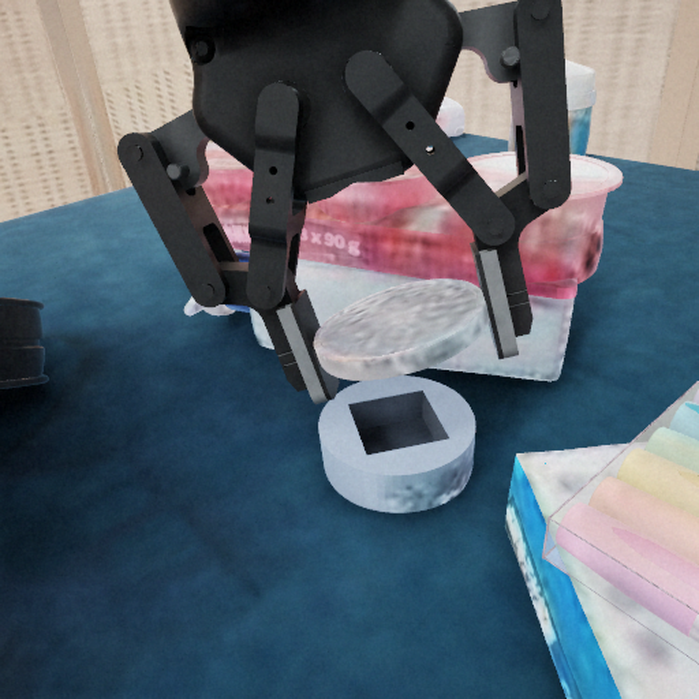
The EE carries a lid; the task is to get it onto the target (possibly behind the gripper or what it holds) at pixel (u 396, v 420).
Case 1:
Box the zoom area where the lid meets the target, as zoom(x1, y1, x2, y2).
zoom(250, 270, 570, 590)
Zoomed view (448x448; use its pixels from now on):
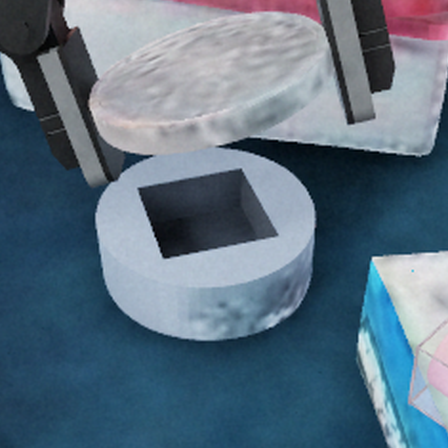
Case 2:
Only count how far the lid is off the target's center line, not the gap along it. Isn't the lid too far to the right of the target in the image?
Yes
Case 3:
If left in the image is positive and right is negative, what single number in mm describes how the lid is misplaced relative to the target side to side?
-3 mm
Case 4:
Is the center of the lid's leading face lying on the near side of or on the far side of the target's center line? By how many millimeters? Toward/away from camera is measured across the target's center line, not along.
1 mm to the far side
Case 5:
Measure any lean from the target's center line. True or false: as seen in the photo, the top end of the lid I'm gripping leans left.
True
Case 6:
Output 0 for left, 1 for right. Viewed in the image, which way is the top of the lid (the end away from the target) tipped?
0
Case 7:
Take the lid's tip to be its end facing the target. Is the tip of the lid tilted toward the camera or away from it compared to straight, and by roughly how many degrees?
Toward the camera, 6°
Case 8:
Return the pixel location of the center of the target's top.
(204, 210)
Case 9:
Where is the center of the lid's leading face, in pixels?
(211, 89)
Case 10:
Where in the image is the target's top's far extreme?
(203, 147)
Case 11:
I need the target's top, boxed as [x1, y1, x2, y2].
[95, 148, 313, 287]
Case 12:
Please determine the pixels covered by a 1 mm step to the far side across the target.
2.3
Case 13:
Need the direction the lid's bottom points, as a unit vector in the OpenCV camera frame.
[0.31, 0.86, 0.40]
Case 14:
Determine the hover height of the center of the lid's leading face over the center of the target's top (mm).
37
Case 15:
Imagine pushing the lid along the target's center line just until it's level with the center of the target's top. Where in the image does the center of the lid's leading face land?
(214, 208)
